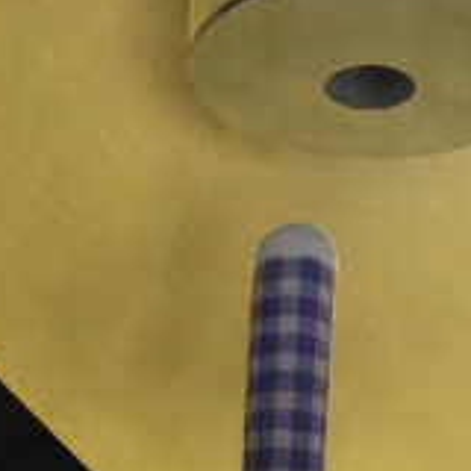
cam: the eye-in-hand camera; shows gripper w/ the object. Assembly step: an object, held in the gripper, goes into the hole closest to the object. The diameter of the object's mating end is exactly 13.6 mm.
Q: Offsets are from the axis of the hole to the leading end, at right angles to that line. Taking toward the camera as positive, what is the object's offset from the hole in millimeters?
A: 2.4 mm
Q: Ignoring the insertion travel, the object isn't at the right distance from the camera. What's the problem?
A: It's too close to the camera.
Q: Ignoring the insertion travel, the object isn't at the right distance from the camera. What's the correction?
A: Move it farther from the camera.
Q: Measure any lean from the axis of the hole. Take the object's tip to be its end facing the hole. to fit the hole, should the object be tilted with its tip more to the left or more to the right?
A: right
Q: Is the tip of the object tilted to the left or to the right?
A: The tip is tilted to the left.
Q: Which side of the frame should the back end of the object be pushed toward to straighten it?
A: Left
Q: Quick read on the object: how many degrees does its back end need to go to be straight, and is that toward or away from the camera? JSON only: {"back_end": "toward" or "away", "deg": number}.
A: {"back_end": "away", "deg": 14}
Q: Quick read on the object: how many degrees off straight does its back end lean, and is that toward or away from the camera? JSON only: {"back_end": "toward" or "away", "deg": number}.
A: {"back_end": "toward", "deg": 14}
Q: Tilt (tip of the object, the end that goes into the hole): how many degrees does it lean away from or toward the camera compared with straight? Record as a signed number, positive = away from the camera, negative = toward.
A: 14°
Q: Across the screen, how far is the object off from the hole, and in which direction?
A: 9.7 mm to the left
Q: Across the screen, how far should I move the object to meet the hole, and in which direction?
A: 9.7 mm to the right
